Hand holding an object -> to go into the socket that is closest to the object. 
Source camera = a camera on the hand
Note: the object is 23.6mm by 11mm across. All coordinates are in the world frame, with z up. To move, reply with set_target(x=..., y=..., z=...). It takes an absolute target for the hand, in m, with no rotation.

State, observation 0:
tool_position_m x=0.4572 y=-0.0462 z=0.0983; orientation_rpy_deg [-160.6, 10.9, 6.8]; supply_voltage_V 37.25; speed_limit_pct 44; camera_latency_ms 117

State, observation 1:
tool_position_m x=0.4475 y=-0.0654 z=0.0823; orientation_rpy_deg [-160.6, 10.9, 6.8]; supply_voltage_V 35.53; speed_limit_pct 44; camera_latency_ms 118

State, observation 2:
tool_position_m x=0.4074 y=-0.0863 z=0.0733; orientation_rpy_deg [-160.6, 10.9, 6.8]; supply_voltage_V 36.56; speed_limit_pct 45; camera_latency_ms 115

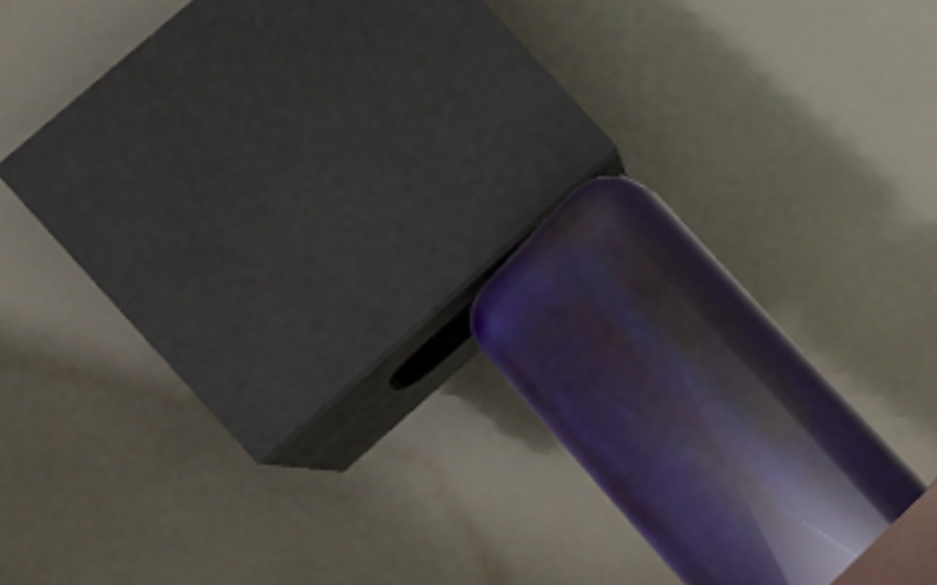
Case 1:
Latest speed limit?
45%
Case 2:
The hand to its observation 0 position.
set_target(x=0.4572, y=-0.0462, z=0.0983)
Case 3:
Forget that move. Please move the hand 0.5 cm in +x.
set_target(x=0.4124, y=-0.0863, z=0.0733)
